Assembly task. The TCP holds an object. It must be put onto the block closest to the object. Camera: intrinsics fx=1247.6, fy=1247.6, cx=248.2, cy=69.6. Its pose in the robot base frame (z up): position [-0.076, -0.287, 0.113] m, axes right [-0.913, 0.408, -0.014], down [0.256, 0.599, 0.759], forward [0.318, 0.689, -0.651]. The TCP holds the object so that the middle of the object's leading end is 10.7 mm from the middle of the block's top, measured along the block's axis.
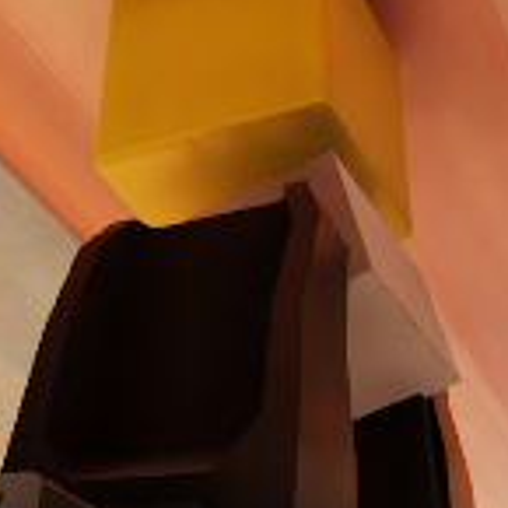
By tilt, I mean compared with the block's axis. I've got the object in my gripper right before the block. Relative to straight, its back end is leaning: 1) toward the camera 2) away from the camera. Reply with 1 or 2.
1
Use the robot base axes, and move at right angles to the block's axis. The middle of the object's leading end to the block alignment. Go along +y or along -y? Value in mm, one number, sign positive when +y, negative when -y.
3
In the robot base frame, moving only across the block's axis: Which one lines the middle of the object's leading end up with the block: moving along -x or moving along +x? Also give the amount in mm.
+x, 2 mm
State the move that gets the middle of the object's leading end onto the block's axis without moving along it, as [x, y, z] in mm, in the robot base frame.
[1.8, 2.6, 0.0]
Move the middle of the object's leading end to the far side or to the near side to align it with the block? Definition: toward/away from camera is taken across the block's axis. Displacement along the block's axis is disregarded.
far side
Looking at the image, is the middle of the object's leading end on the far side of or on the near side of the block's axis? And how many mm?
near side, 3 mm
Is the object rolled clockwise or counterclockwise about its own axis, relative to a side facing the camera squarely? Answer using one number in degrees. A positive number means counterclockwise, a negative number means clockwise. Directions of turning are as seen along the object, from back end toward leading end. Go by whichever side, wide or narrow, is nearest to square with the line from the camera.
16
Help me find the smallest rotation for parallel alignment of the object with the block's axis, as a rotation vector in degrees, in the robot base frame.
[4, 13, 0]
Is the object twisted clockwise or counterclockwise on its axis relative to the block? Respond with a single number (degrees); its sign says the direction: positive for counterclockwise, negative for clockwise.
1
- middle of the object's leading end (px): (262, 270)
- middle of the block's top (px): (257, 205)
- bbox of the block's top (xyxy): [85, 100, 417, 291]
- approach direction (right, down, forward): [0.01, -0.76, 0.65]
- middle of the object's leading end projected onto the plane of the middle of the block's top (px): (262, 190)
